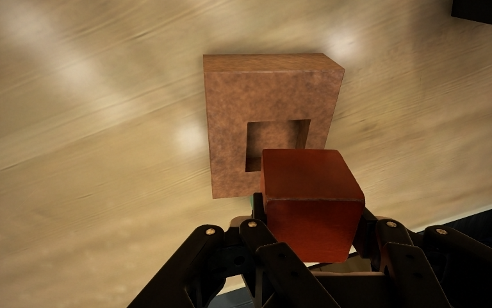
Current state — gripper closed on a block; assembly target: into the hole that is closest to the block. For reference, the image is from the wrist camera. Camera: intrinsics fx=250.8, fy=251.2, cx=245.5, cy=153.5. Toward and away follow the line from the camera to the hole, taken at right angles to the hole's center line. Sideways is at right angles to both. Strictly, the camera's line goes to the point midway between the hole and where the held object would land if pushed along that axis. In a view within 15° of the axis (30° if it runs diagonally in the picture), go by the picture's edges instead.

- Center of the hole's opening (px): [276, 147]
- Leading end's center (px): [295, 178]
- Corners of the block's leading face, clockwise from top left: [261, 147], [338, 148], [325, 205], [259, 204]
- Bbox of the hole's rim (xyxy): [245, 119, 311, 172]
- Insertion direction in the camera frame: [-0.15, -0.60, 0.79]
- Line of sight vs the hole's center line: 38.6 degrees
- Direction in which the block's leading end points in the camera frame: [0.01, -0.52, 0.85]
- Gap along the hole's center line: 42 mm
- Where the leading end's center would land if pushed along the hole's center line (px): [280, 145]
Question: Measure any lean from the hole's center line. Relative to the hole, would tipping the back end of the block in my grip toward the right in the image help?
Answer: Yes
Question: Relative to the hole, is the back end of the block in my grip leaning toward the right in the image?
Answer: No
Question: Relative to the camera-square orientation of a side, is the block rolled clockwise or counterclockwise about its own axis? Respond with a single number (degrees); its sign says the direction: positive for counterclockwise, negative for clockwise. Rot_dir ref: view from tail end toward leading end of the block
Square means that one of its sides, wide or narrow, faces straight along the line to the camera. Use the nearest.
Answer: -17.7
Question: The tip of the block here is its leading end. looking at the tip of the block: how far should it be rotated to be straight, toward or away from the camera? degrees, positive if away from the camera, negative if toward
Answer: -8.9°
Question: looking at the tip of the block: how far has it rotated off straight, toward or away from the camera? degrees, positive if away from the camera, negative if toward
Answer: +8.9°
